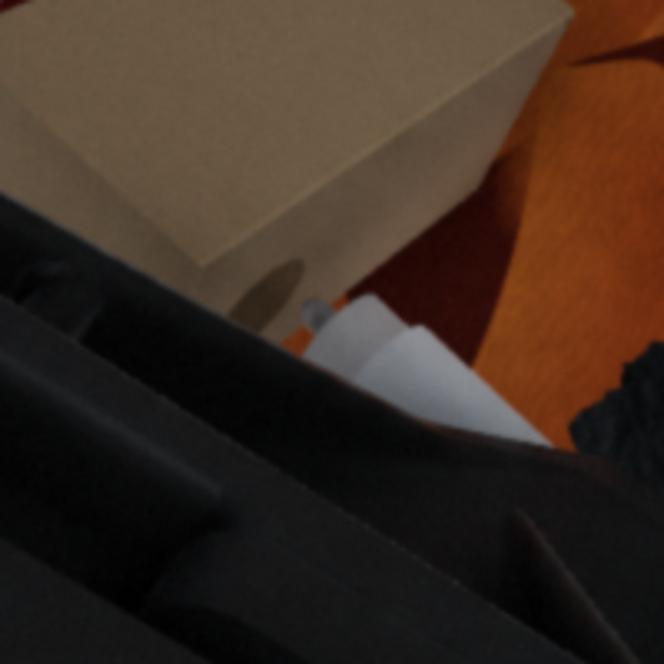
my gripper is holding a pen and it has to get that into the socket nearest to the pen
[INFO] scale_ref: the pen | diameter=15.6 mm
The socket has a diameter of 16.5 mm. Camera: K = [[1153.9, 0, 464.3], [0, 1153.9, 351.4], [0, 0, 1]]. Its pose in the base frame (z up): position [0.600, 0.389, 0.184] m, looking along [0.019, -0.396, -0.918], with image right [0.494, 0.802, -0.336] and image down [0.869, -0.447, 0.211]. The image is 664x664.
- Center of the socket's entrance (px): (256, 310)
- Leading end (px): (304, 302)
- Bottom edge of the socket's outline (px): (210, 360)
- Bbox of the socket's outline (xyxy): [207, 258, 304, 361]
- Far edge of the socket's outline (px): (270, 321)
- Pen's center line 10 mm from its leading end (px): (361, 356)
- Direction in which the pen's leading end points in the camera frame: [-0.72, -0.66, 0.22]
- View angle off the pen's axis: 70°
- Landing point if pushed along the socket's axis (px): (285, 285)
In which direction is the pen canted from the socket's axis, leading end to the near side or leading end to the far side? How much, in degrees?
6° to the far side
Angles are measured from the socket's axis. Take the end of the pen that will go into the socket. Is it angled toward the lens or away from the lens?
Away from the lens
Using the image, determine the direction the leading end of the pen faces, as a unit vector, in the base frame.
[-0.93, -0.37, -0.10]
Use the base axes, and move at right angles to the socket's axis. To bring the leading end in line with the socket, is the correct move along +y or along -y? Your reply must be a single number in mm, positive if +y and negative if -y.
-3.1
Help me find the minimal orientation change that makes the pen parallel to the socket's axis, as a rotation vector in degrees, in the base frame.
[-2, 5, -1]
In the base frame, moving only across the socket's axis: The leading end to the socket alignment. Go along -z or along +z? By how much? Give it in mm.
3.7 mm +z
